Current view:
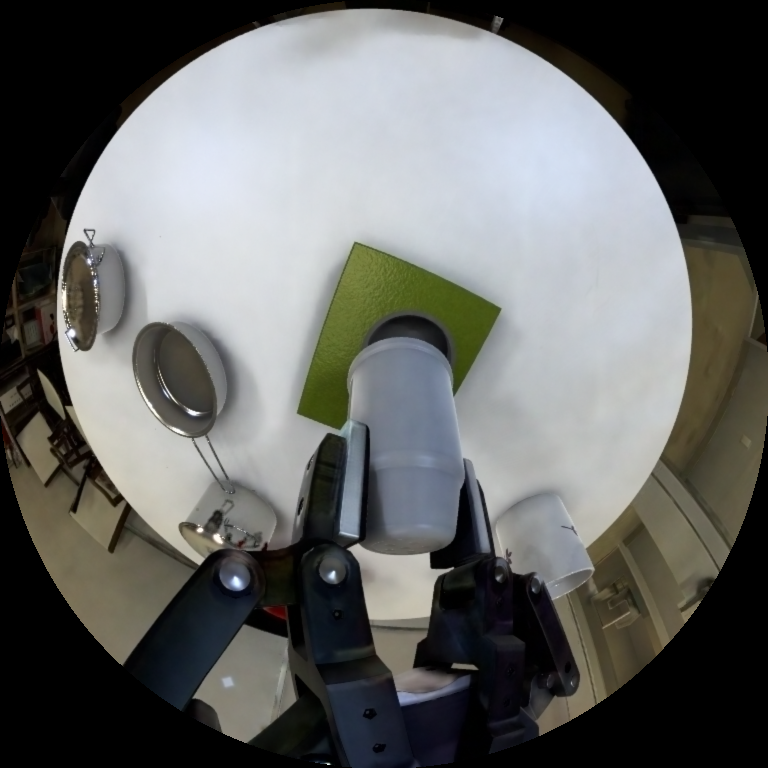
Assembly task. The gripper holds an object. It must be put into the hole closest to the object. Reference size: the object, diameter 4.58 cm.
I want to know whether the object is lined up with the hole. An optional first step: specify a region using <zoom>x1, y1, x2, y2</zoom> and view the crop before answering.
<zoom>240, 310, 570, 640</zoom>
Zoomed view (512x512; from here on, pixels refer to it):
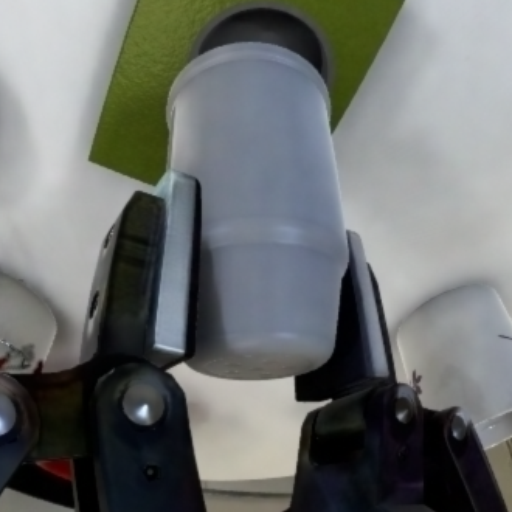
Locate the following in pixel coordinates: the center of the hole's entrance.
[261, 74]
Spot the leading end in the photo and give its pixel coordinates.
[248, 109]
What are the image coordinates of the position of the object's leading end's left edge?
[169, 115]
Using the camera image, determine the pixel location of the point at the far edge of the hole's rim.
[266, 133]
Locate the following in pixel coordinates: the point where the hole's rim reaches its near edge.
[256, 8]
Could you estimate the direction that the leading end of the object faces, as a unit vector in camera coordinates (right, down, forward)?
[0.01, -0.66, 0.75]
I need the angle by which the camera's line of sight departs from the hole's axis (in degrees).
19.7 degrees
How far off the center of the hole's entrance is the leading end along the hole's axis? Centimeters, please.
3.0 cm
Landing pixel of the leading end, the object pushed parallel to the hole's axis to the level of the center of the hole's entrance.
[247, 73]
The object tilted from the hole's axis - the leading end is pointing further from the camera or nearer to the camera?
nearer
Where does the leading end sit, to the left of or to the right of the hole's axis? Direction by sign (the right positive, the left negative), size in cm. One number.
-0.5
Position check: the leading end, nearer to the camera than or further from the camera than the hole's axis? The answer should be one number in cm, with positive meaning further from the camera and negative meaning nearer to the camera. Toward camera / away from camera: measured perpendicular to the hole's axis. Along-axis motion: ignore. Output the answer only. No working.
-0.1
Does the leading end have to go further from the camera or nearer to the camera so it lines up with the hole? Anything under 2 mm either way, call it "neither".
neither
